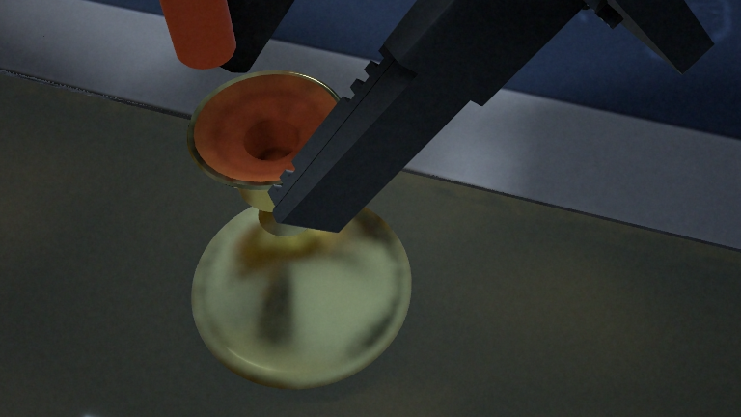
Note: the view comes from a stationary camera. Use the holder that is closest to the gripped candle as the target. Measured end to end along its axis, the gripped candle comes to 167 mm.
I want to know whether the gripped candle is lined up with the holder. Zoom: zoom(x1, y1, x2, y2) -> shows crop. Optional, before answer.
zoom(30, 0, 370, 340)
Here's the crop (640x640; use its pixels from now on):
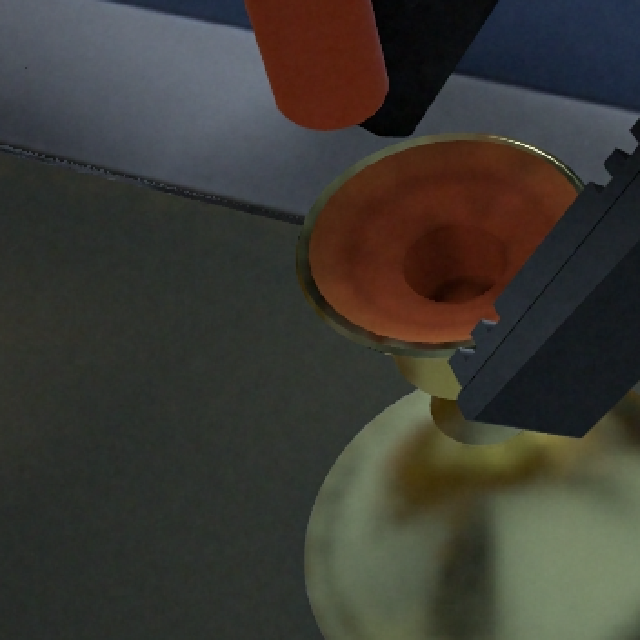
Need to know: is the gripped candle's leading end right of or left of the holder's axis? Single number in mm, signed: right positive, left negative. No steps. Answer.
-8
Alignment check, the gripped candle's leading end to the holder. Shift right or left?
Right
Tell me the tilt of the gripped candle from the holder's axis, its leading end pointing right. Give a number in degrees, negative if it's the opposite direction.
-1
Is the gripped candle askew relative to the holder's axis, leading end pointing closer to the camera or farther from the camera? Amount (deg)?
Closer, 2 degrees
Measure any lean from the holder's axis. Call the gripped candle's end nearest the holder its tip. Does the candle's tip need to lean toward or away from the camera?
It needs to lean away from the camera.
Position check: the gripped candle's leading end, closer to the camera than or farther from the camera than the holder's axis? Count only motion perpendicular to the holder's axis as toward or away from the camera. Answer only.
Farther
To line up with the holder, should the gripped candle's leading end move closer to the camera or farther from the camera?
Closer
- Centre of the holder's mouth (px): (448,233)
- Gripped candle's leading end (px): (334,98)
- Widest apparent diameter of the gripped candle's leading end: 115 px
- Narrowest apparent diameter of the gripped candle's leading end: 68 px
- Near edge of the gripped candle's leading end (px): (341,132)
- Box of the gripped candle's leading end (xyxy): [277, 64, 390, 134]
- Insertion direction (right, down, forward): [0.02, 0.59, 0.81]
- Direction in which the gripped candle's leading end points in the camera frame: [0.02, 0.63, 0.78]
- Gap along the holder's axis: 19 mm
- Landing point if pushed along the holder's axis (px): (371,225)
